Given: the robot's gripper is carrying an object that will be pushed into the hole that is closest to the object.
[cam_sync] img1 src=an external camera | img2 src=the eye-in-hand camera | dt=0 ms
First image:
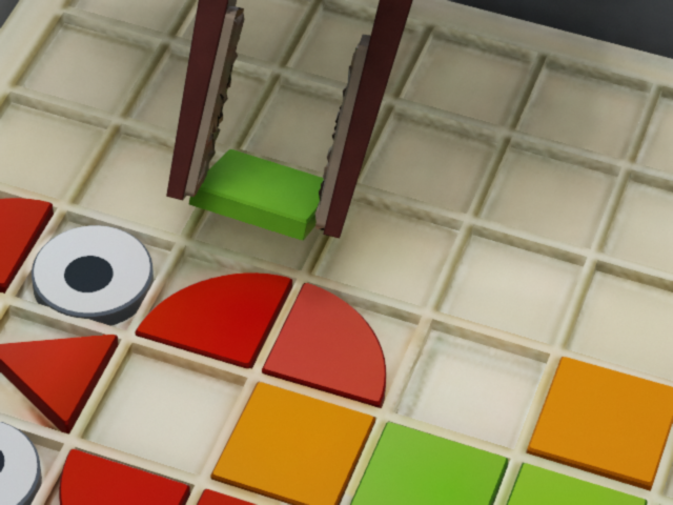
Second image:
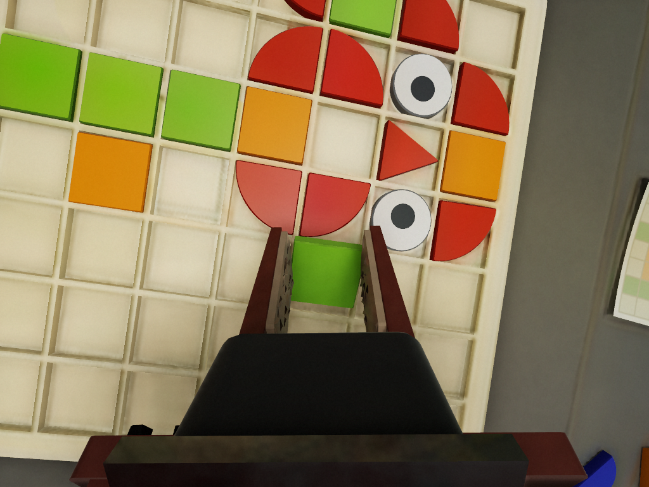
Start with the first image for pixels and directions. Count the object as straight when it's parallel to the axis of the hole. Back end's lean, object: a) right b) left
a
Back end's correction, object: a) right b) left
b
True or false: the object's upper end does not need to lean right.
true
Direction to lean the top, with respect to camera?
Toward the camera.
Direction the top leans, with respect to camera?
Away from the camera.
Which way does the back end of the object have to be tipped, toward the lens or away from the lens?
Toward the lens
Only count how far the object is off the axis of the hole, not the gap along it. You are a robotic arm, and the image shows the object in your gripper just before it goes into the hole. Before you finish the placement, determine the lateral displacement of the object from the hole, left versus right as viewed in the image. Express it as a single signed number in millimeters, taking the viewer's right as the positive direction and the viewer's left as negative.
-1.0 mm
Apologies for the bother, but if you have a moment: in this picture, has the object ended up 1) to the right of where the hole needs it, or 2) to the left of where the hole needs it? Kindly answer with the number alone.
2
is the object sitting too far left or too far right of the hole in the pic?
too far left
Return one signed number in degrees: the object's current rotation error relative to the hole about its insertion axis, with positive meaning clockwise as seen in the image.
-2
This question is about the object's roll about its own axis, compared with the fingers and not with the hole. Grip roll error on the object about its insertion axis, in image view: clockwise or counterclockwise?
clockwise
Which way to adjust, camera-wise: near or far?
Far.
